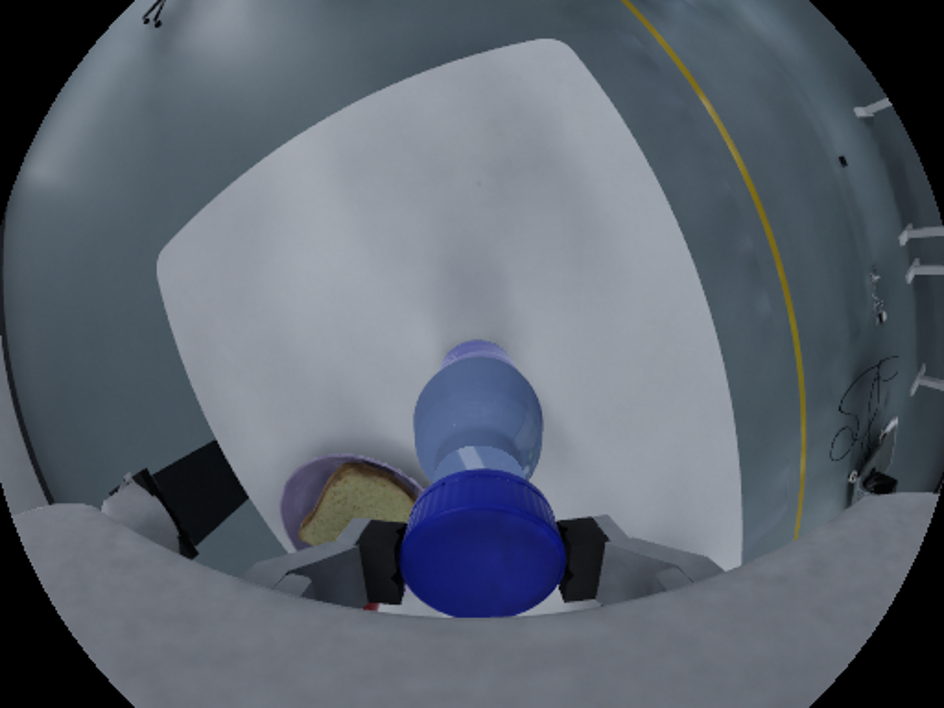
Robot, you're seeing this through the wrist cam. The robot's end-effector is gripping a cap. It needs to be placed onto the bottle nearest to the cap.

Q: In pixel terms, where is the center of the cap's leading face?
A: x=481, y=531

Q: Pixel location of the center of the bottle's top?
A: x=480, y=487

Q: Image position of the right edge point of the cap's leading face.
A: x=553, y=526

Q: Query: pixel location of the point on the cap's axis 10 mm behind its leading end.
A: x=482, y=553

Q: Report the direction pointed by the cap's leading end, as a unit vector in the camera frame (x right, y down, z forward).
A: [0.02, -0.09, 1.00]

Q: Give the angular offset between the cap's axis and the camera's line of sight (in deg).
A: 35

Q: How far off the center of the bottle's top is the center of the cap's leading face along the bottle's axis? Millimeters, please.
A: 32 mm

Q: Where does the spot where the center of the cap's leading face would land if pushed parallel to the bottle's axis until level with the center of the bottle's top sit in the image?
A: x=479, y=478

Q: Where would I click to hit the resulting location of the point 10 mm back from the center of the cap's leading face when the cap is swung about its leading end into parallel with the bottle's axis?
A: x=482, y=554

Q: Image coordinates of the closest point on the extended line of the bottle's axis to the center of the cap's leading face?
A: x=482, y=541

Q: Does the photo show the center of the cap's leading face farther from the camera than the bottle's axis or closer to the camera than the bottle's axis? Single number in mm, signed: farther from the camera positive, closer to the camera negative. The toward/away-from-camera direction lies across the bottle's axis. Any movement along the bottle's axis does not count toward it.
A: -4

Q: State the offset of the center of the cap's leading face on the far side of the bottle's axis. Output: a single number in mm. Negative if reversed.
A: -4

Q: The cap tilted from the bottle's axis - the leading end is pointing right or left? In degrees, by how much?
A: 1° right

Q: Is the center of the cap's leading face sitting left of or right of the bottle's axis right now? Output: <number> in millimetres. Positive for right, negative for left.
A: 0

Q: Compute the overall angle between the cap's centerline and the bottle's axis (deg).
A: 2
